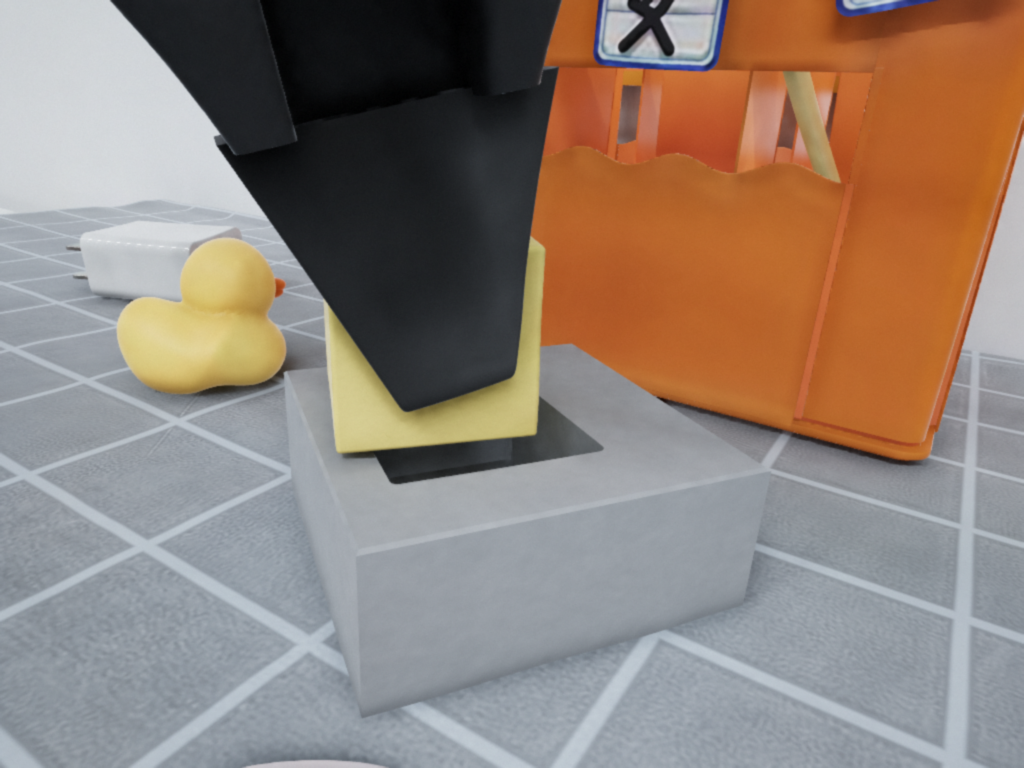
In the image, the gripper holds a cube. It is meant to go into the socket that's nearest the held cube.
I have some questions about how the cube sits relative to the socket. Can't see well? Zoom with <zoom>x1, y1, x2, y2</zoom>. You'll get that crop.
<zoom>200, 90, 760, 650</zoom>
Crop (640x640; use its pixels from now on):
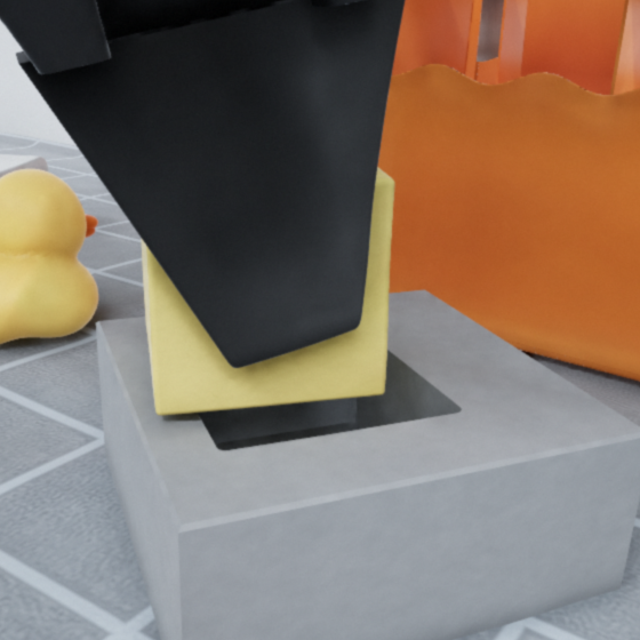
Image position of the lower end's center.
(257, 359)
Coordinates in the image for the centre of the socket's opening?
(304, 378)
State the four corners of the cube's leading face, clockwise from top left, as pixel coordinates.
(146, 327), (332, 315), (385, 396), (155, 418)
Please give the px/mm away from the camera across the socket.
2.5
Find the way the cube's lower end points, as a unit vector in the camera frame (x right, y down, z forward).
[-0.04, 0.91, 0.40]
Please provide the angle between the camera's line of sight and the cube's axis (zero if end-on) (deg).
64.4°
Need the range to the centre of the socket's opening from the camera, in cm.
13.7 cm
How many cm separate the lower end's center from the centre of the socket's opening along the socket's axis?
0.25 cm
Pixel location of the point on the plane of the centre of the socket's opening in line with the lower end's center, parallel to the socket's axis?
(256, 373)
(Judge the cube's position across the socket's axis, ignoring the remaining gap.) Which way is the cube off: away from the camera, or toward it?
away
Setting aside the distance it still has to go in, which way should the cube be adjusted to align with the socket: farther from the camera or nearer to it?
Nearer
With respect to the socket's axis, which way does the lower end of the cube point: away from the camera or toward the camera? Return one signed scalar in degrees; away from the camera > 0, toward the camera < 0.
2.2
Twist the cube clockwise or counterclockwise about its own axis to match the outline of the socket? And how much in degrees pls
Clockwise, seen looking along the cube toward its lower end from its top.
counterclockwise, 8.3°
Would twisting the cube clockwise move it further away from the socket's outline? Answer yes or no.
Yes
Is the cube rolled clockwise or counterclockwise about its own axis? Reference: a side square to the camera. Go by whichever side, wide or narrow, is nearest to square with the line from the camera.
counterclockwise
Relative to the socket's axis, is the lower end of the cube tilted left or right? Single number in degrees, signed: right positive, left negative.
0.6
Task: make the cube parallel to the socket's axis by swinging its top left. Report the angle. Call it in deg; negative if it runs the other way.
-0.6
